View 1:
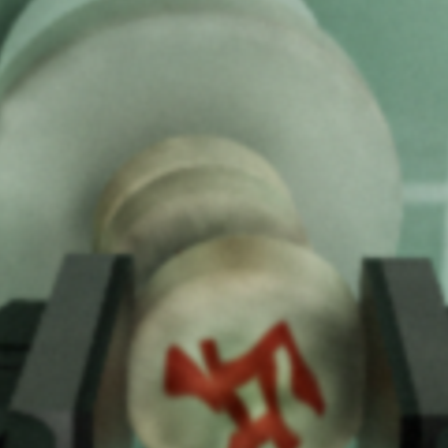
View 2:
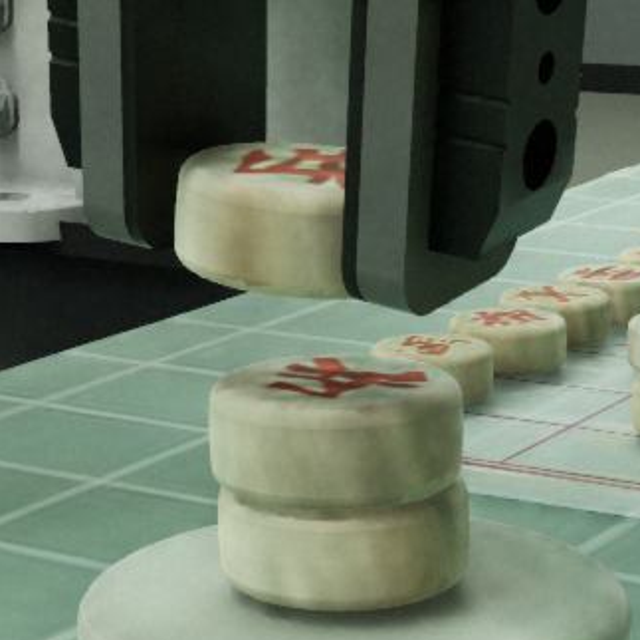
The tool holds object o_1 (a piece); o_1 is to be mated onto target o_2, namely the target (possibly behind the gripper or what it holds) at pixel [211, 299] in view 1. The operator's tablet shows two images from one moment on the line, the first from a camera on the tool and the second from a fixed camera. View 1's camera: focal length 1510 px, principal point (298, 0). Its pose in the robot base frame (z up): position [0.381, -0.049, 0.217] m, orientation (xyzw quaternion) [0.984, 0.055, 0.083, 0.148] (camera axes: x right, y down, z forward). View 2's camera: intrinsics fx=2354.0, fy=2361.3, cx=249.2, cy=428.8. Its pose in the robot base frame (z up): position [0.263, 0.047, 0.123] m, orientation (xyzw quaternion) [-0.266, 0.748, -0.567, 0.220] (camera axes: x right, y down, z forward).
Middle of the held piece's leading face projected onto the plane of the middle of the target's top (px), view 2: (303, 380)
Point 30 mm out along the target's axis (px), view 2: (329, 74)
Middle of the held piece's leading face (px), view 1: (246, 337)
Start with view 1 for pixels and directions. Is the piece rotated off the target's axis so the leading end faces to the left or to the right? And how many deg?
Right, 7°
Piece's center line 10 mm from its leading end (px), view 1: (246, 390)
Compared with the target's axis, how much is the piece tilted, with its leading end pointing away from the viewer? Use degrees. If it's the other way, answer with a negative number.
1
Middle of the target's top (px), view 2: (335, 380)
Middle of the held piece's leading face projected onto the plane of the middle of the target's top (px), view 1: (235, 285)
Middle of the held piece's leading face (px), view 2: (301, 268)
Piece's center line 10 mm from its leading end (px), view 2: (309, 167)
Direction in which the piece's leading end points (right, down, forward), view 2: [-0.07, 0.94, 0.32]
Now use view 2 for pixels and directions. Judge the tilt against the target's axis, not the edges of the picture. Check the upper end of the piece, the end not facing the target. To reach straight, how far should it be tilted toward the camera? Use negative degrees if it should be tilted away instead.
-4°
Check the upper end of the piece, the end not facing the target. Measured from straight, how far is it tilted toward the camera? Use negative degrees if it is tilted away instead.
4°
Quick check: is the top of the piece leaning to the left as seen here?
No.
